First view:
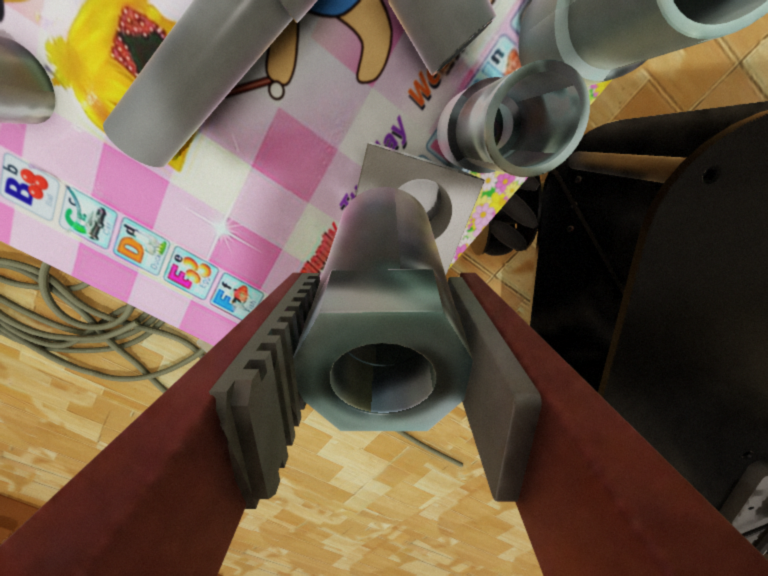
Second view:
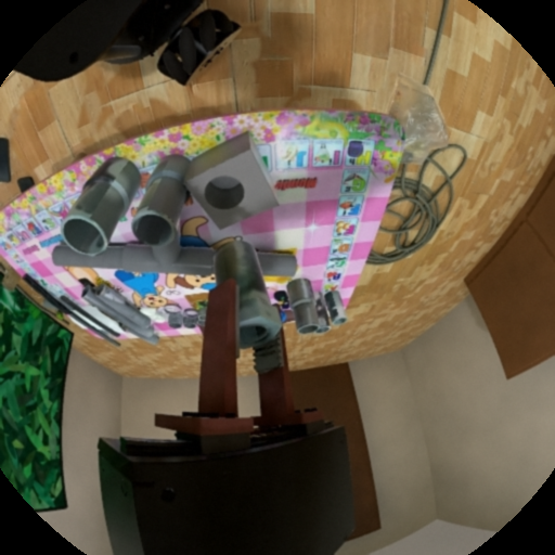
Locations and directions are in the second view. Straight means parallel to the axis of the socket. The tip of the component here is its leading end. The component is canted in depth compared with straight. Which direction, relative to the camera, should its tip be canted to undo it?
Toward the camera
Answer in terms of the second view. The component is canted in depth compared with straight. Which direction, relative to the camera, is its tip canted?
Away from the camera
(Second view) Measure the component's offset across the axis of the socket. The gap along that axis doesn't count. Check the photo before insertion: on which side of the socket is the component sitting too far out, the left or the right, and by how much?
The right, 9.1 mm
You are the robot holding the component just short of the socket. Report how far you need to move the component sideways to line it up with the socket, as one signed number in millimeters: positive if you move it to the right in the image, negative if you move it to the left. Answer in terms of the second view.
-9.1 mm
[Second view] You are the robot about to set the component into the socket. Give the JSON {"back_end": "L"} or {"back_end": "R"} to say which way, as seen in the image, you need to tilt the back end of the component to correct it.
{"back_end": "L"}
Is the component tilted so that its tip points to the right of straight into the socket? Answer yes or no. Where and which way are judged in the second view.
no
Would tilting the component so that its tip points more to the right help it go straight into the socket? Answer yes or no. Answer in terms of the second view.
yes
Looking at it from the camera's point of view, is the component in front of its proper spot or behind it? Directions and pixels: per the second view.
behind
